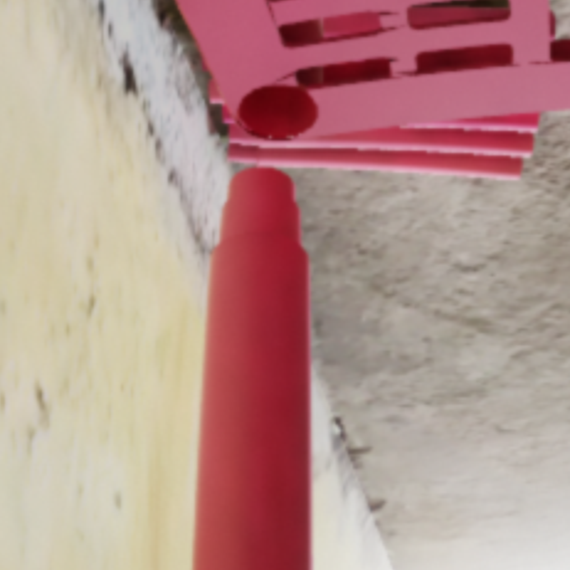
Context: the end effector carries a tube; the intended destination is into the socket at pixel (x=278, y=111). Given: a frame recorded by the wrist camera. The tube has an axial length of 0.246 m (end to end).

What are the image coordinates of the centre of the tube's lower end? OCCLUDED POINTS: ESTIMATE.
[261, 189]
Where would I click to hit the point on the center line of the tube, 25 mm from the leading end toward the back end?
[259, 264]
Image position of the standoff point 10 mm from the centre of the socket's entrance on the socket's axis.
[277, 139]
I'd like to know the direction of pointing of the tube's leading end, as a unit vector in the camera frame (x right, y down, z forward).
[0.01, -0.90, 0.44]
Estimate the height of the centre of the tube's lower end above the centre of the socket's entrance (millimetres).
19.8
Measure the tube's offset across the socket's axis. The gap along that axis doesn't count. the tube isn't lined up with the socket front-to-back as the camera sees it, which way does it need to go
forward, toward the camera
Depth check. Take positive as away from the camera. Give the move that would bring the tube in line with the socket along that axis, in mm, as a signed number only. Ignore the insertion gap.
-9.5
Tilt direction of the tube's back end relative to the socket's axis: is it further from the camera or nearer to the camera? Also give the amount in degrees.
5° nearer
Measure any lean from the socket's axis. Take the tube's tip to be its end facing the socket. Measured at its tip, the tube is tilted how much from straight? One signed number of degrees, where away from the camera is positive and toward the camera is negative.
+5°
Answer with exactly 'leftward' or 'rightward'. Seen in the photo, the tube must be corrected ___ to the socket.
rightward
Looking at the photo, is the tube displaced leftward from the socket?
Yes
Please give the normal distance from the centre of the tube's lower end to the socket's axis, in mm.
10.1
